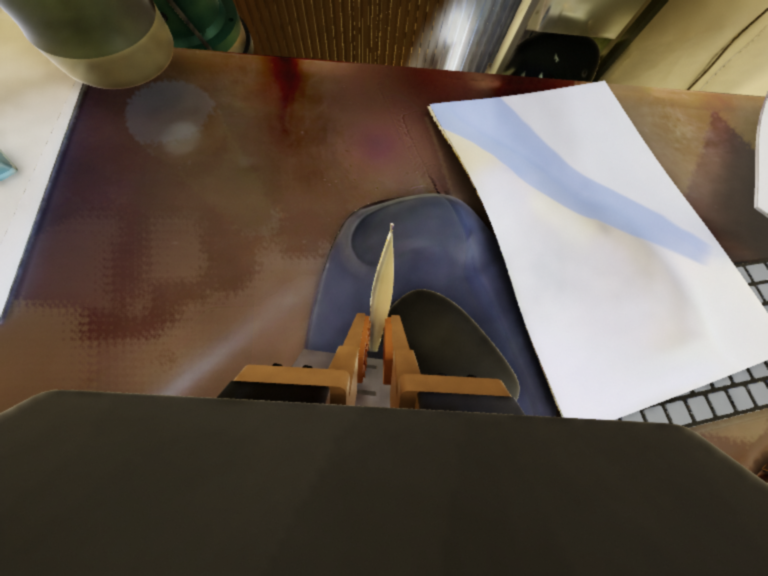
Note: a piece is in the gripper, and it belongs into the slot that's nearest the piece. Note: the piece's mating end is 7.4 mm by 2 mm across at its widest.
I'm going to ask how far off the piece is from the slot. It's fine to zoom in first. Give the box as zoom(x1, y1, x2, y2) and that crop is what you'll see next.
zoom(340, 290, 440, 390)
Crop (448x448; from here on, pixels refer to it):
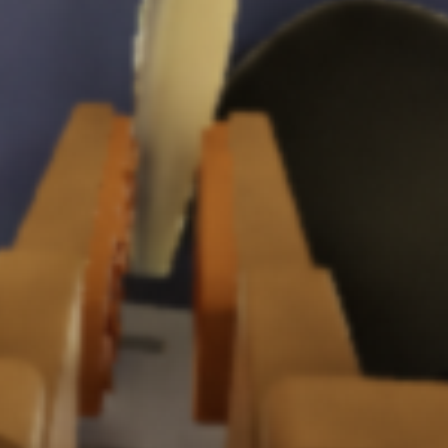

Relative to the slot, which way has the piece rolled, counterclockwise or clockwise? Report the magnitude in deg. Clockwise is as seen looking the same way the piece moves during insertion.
Unclear from this view: somewhere between 16 degrees clockwise and 16 degrees counterclockwise. A closer look or another angle would help.

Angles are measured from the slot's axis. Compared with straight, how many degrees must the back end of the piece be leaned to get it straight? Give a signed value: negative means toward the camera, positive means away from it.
+17°

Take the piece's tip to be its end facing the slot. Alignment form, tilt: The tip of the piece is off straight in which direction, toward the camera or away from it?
The tip is off straight by 17° away from the camera.

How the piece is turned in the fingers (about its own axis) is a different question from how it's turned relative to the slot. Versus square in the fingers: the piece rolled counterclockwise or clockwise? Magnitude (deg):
Can't tell exactly from this view: probably between 18 degrees clockwise and 14 degrees counterclockwise. A closer look or another angle would help.

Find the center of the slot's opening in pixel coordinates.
(132, 342)

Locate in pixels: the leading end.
(149, 271)

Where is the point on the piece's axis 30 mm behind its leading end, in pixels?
(180, 64)

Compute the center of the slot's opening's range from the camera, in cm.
14.0 cm

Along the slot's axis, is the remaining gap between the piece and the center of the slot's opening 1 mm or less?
No

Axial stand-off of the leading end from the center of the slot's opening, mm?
9.6 mm

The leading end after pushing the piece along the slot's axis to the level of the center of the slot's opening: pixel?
(139, 343)
